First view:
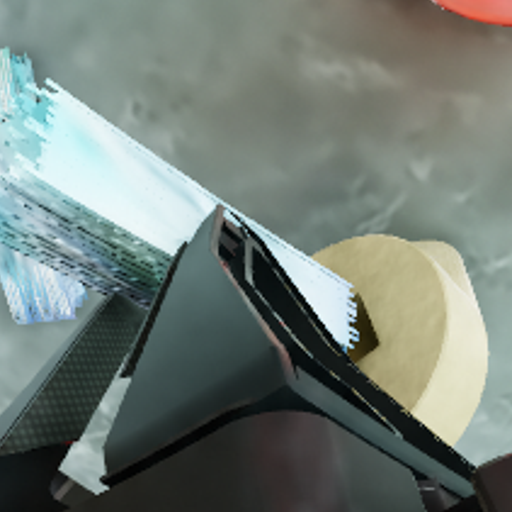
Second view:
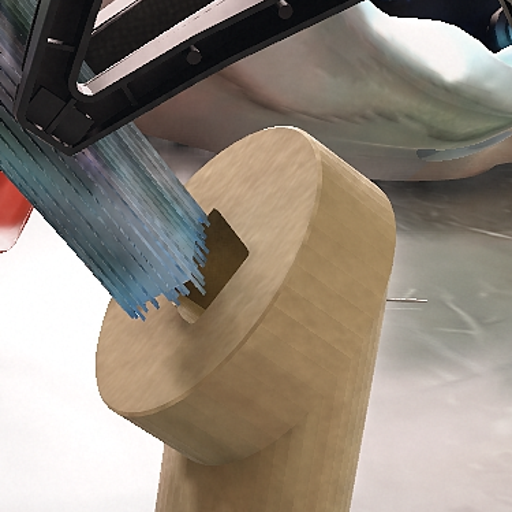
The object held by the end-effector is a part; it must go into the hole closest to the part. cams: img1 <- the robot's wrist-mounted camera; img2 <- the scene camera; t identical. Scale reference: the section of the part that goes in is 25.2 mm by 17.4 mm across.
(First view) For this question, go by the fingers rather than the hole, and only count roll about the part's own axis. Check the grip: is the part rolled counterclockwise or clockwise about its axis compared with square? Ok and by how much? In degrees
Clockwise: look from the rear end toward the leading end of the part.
Clockwise, 22°

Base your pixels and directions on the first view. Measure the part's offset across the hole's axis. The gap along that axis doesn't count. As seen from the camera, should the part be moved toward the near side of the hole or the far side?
near

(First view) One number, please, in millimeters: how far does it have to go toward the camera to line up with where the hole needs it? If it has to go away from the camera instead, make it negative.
+4 mm

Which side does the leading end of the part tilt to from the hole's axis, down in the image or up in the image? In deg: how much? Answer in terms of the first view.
Up, 6°

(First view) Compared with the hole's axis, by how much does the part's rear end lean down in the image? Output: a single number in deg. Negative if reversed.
6

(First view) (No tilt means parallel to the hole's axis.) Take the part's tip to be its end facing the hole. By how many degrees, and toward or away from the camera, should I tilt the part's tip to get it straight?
13 degrees, toward the camera.

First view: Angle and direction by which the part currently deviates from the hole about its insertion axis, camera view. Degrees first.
23° clockwise
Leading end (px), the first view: [313, 329]
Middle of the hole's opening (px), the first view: [326, 347]
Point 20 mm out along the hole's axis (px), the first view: [276, 311]
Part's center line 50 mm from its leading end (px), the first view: [183, 261]
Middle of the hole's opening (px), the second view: [202, 266]
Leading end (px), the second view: [175, 276]
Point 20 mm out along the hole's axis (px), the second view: [126, 214]
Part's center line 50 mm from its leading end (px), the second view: [23, 92]
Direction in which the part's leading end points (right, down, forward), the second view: [0.51, 0.69, 0.51]
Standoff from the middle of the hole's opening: 3 mm
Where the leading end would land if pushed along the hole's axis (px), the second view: [188, 284]
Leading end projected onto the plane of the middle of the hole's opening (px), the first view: [321, 335]

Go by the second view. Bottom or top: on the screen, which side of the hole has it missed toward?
bottom
